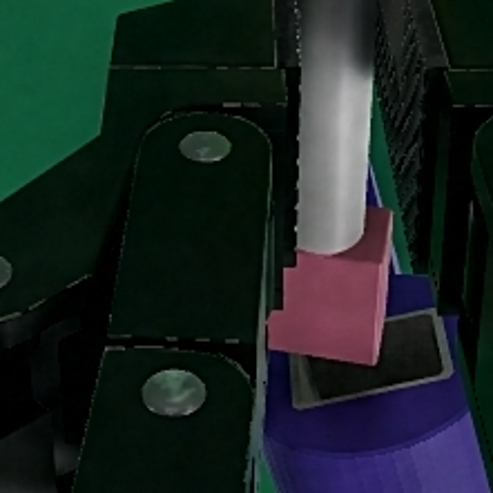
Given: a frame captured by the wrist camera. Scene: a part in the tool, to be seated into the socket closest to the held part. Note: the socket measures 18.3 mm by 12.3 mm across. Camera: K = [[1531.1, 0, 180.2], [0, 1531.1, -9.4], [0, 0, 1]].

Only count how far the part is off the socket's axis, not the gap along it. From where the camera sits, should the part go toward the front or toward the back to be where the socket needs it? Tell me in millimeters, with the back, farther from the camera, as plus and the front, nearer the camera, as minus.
+1 mm
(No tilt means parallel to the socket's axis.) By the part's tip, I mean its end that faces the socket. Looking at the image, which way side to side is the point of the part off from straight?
Left
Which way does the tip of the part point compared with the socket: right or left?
Left
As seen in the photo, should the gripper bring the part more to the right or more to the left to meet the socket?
It should bring it more to the right.
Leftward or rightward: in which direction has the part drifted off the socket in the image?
Leftward
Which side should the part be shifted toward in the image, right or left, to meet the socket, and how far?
Right, 5 mm
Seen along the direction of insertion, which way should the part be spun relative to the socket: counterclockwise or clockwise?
It should be spun counterclockwise.
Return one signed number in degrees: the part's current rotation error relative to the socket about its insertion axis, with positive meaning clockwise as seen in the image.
14
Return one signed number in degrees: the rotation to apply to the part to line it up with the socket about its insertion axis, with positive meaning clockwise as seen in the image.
-14
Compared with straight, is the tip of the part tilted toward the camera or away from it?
The tip is tilted 11° away from the camera.
